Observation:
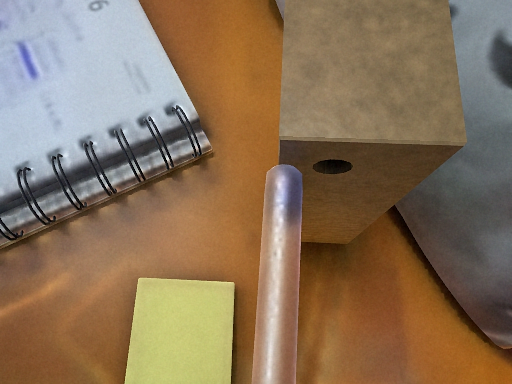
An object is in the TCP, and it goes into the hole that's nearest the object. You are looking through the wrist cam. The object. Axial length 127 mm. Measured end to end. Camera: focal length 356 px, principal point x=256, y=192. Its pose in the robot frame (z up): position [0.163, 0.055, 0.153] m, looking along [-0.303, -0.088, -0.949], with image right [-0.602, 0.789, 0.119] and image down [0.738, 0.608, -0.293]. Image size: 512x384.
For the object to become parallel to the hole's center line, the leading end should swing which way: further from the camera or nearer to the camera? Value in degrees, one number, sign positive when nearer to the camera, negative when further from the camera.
-0.5
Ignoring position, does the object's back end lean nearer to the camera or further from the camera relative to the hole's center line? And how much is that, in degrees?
further, 0.5°
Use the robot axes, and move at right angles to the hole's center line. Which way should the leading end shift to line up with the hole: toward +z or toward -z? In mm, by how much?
-z, 0.5 mm
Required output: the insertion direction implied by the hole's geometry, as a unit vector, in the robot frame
[-0.83, -0.56, 0.00]
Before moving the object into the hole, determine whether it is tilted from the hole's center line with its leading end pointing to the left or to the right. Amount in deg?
right, 0.8°
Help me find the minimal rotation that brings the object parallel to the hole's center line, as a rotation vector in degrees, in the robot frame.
[0, -1, 1]
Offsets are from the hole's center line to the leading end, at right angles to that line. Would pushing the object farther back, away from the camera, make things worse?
No
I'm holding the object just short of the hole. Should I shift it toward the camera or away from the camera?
I should shift it away from the camera.
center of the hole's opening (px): x=332, y=167
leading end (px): x=284, y=168
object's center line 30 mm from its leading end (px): x=276, y=332
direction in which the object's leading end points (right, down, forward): [0.07, -0.95, 0.29]
